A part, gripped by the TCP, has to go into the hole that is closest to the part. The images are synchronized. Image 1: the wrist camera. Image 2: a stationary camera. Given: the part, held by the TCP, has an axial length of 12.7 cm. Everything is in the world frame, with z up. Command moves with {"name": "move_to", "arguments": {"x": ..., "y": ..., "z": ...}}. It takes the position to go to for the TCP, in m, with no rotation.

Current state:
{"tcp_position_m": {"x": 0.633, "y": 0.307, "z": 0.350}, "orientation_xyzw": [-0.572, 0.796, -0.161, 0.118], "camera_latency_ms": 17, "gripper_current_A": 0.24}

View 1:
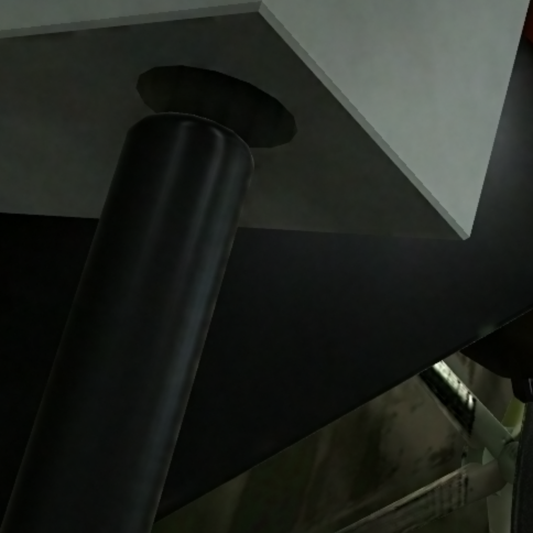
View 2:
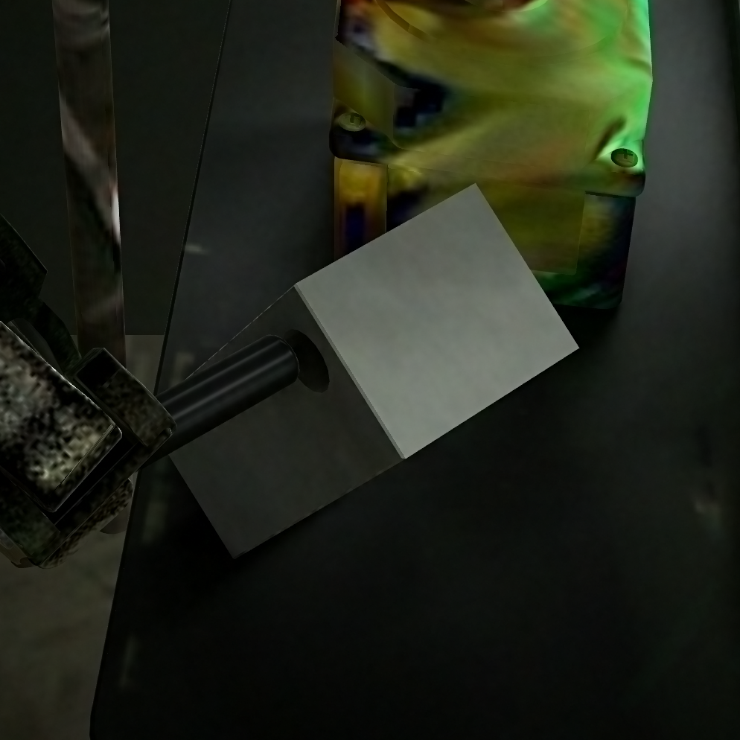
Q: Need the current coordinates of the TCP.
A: {"x": 0.633, "y": 0.307, "z": 0.350}
